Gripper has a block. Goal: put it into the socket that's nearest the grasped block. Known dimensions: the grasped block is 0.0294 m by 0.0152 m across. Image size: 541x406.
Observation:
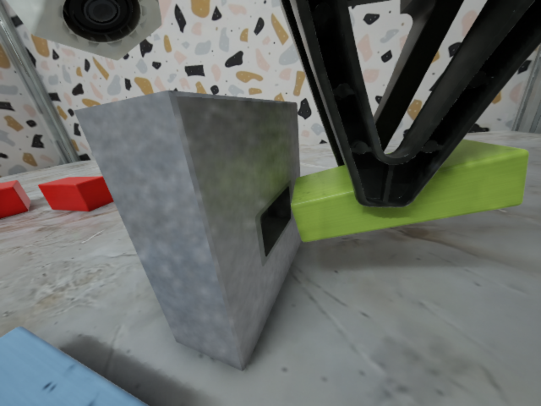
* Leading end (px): (298, 206)
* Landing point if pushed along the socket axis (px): (282, 205)
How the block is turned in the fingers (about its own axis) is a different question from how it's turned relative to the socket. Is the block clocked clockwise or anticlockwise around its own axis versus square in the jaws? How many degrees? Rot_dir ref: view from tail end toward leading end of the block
1° anticlockwise
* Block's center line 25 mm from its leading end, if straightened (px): (369, 211)
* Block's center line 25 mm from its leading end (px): (366, 190)
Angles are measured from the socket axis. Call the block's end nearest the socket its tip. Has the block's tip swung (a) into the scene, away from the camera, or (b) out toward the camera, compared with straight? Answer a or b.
b
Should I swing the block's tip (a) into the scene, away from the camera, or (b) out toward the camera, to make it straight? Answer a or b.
a
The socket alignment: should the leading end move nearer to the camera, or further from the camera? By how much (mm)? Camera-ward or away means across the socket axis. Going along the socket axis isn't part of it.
3.1 mm nearer
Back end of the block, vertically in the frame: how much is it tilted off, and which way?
17°, up
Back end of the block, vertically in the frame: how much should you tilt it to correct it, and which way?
17°, down
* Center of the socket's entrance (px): (278, 217)
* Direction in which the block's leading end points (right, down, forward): [-0.93, 0.22, 0.28]
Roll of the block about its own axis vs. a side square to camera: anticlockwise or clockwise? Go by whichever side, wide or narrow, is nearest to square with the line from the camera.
Anticlockwise
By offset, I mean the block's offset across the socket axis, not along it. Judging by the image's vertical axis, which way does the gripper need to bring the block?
Down
